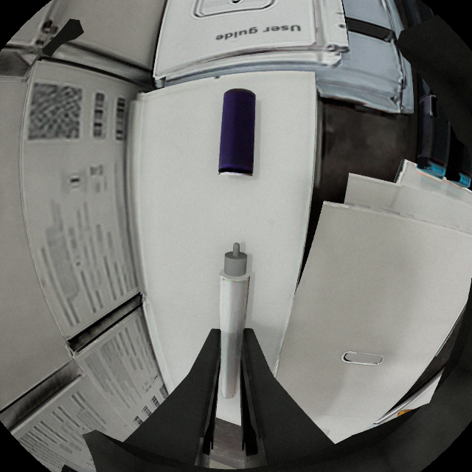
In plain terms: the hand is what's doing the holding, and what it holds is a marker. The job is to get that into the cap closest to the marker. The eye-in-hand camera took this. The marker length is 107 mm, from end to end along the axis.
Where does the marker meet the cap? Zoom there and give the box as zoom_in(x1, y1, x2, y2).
zoom_in(120, 160, 330, 370)
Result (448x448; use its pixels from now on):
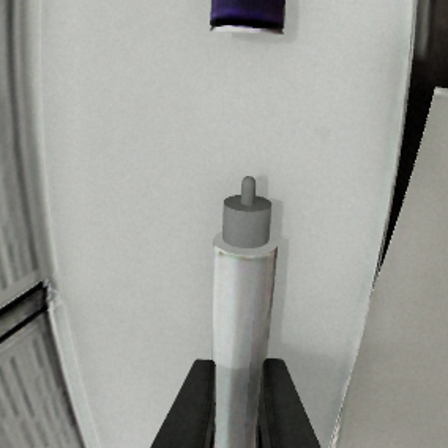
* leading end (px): (249,176)
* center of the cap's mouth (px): (246,32)
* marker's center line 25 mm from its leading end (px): (242,290)
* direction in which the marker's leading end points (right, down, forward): [0.05, -0.96, -0.26]
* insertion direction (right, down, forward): [0.05, -0.95, -0.30]
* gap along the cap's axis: 26.5 mm
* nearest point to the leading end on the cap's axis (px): (239,175)
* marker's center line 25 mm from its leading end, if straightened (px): (242,287)
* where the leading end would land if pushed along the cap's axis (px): (256,32)
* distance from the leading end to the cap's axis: 1.8 mm
